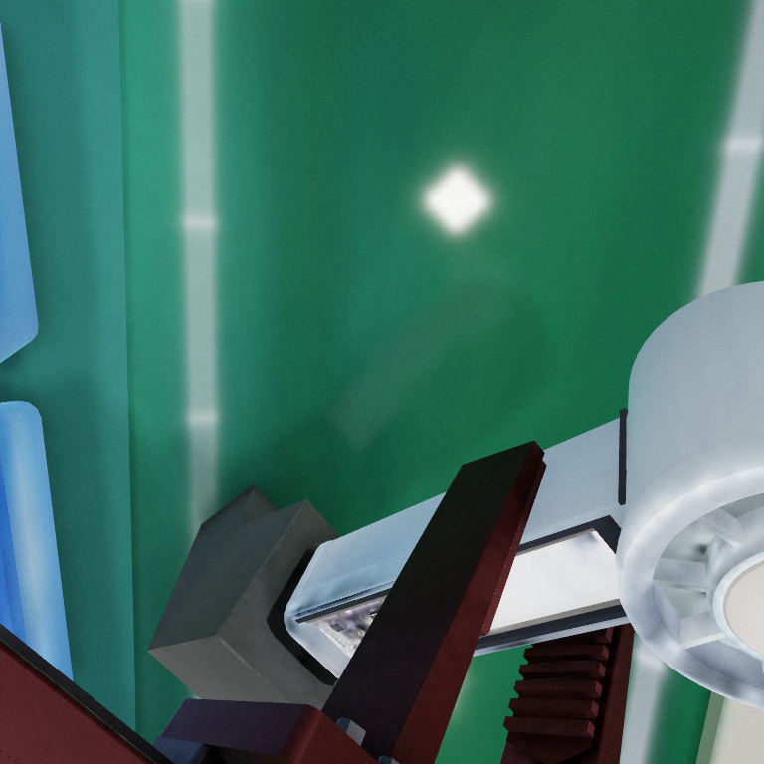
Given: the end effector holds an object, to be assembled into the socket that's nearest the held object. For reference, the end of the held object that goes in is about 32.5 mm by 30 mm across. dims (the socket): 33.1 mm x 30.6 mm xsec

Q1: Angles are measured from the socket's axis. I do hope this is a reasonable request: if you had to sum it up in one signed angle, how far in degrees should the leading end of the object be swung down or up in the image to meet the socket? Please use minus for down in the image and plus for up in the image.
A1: +3.8°
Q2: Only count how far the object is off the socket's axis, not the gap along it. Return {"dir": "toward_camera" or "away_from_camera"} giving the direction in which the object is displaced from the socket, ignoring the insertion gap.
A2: {"dir": "away_from_camera"}
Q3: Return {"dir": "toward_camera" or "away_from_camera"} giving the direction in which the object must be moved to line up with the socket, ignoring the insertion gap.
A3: {"dir": "toward_camera"}
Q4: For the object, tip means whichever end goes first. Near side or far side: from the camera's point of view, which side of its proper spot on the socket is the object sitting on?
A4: Far side
